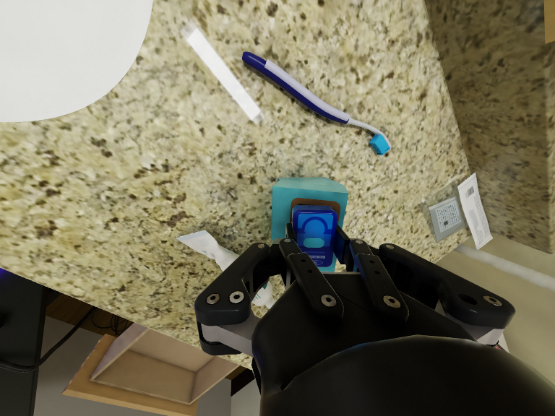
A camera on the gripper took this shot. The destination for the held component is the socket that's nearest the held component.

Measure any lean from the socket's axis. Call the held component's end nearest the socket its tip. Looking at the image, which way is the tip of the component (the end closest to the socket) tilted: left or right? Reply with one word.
left
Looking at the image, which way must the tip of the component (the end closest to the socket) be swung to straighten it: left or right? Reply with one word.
right
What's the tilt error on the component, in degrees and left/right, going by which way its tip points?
11° left
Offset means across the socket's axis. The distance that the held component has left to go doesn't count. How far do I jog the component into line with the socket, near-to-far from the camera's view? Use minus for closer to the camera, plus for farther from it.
+2.6 mm
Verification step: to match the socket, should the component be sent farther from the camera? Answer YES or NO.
YES
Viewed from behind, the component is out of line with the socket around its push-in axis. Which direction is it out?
Counterclockwise
